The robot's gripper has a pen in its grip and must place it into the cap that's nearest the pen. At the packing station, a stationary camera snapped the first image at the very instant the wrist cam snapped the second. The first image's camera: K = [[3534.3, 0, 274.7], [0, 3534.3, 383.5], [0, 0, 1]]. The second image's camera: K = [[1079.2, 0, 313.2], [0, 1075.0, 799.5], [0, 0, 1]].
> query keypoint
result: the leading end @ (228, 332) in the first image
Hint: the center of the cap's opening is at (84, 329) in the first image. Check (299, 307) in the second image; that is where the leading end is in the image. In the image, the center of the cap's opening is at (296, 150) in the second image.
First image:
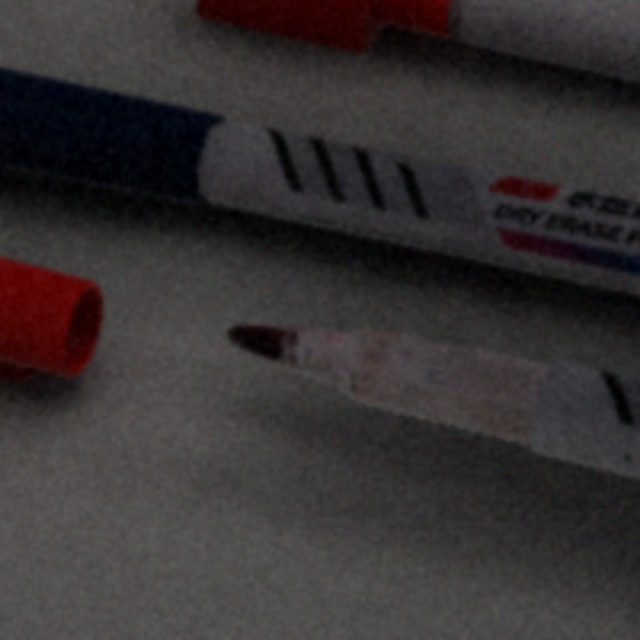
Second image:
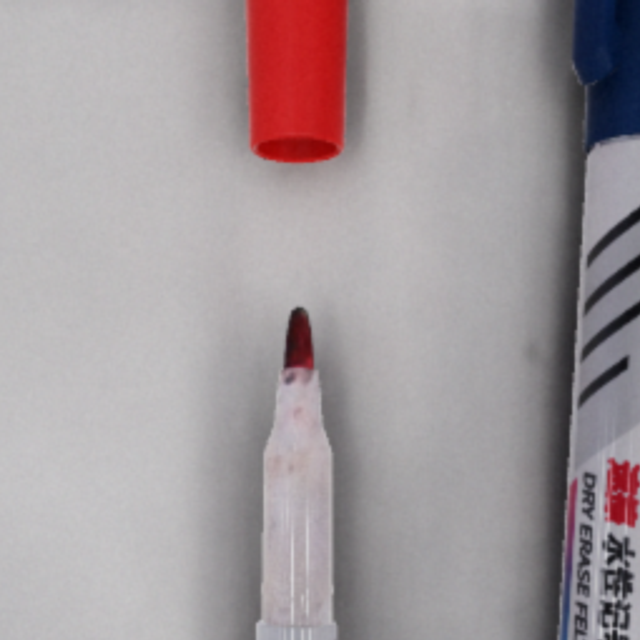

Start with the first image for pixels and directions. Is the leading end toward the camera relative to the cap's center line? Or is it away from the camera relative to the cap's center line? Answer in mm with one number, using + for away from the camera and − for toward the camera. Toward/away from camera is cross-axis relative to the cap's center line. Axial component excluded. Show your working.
The first image: leading end at (228, 332), cap at (84, 329)
The second image: leading end at (299, 307), cap at (296, 150)
Let g be the gap along the axis, d the offset away from the first image's camera, and s the offset downward in the first image
s ≈ -3.5 mm
In the first image it looks 15.2 mm out along the axis: 0.94 g + 0.35 d = 15.2
In the second image it looks 0.2 mm across the axis (right is positive): 0.78 d - 0.62 s = 0.2
Solving: g = 17.1 mm, d = -2.5 mm
Answer: -2.5
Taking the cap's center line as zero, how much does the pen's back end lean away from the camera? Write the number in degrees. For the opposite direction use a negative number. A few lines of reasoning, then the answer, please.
If it were straight, the pen would be seen about 72° from end-on
It's seen about 70° from end-on
Its back end leans 72 - 70 = 2° toward the camera, so its leading end points away from the camera
Answer: -2
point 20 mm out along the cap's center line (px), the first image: (252, 372)
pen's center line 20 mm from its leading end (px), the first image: (401, 373)
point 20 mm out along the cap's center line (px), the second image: (297, 338)
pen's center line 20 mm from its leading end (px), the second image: (297, 486)
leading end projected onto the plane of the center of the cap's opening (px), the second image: (299, 139)
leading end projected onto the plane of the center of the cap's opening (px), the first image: (84, 297)
